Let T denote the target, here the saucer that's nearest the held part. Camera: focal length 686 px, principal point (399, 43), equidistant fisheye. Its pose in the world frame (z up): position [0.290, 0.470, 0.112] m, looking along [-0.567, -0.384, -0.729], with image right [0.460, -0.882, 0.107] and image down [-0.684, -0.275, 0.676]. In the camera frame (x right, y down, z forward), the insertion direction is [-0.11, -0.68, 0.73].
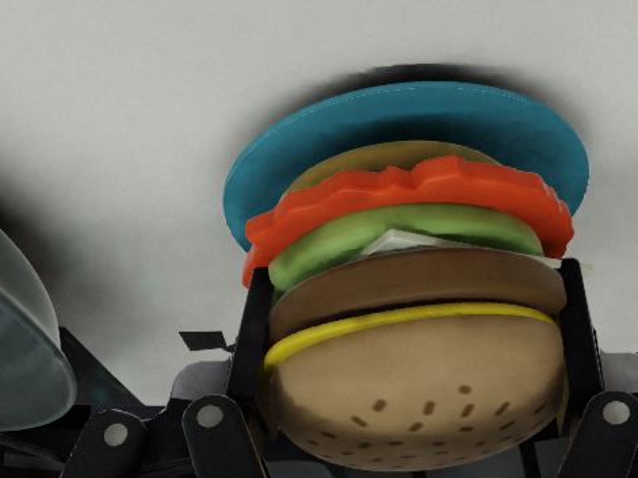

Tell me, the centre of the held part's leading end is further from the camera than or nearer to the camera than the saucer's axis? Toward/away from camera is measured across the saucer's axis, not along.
Nearer
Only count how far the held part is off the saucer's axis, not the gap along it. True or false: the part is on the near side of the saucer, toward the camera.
True
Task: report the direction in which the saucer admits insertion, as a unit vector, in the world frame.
[0.00, 0.00, -1.00]
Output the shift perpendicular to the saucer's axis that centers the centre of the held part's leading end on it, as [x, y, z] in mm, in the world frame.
[-4.6, -7.5, 0.0]
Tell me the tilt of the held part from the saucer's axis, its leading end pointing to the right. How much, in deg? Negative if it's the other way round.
0
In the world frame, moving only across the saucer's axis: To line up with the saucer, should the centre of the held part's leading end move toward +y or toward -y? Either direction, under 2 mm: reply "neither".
-y
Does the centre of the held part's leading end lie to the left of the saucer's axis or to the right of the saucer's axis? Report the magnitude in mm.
Left, 3.9 mm
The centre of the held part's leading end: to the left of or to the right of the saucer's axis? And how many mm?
Left, 3.9 mm
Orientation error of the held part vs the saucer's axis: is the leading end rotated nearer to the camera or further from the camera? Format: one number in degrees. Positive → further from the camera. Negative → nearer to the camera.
-1
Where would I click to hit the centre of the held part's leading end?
(397, 206)
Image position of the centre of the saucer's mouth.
(412, 211)
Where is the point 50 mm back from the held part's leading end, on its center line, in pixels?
(420, 393)
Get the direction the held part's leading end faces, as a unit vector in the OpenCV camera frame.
[-0.10, -0.69, 0.72]
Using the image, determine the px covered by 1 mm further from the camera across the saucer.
2.0
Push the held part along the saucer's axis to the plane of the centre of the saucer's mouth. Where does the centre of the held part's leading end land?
(395, 196)
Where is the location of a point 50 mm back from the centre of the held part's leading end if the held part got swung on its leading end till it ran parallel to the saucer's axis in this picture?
(421, 392)
